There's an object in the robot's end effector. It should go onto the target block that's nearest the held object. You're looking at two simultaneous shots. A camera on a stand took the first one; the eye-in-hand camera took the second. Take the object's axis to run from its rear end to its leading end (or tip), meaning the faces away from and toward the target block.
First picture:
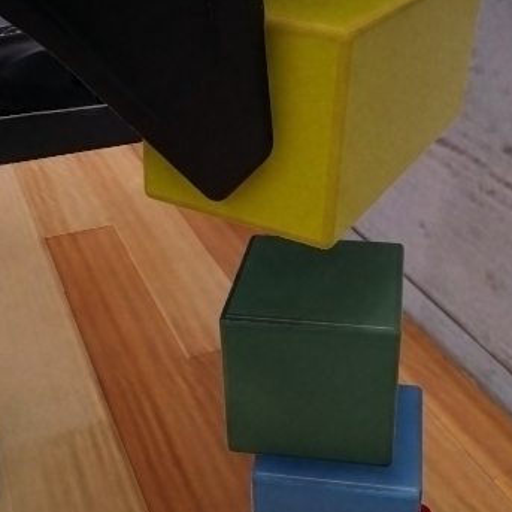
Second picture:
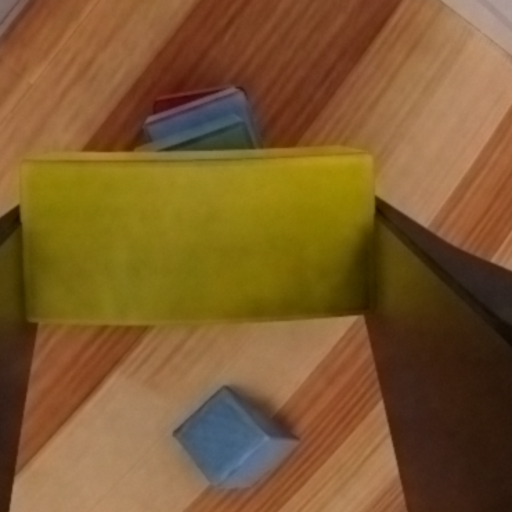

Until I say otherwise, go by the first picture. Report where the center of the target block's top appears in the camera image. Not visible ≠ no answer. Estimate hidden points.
[317, 276]

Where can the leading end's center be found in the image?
[323, 152]

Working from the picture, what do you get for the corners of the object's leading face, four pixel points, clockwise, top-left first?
[140, 199], [320, 87], [462, 116], [328, 255]

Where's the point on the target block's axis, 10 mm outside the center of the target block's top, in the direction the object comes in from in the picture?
[318, 224]

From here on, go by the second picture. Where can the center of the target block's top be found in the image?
[207, 198]

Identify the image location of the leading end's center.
[198, 220]

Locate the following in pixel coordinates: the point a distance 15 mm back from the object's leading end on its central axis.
[198, 231]

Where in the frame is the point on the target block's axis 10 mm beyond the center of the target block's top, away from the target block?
[209, 207]

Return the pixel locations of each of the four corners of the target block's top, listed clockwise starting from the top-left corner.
[127, 162], [244, 120], [286, 232], [170, 274]

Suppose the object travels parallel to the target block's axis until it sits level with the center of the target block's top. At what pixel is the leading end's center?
[195, 200]

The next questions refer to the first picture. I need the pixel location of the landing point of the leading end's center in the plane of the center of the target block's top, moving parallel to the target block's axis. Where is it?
[322, 268]

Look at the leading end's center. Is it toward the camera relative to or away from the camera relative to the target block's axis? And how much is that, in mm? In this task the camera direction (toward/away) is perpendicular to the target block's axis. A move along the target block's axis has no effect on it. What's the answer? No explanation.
2.6 mm away

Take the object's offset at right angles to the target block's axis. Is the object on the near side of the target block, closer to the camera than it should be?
No

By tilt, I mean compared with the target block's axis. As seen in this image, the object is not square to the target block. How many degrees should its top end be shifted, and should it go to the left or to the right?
4 degrees, to the left

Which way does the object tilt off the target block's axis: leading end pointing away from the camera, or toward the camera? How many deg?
0 deg

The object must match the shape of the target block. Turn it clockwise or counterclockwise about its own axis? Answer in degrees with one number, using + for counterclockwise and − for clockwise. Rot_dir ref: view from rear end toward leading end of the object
19
